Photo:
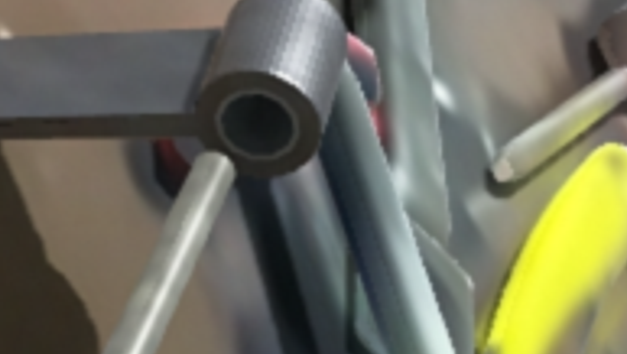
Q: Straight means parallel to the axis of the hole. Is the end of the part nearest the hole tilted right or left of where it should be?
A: right
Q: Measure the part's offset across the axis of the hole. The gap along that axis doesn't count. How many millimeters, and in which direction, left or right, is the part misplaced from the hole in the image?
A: 3.1 mm, left
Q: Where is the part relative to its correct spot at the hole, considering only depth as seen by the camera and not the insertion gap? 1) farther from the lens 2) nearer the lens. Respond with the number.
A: 1
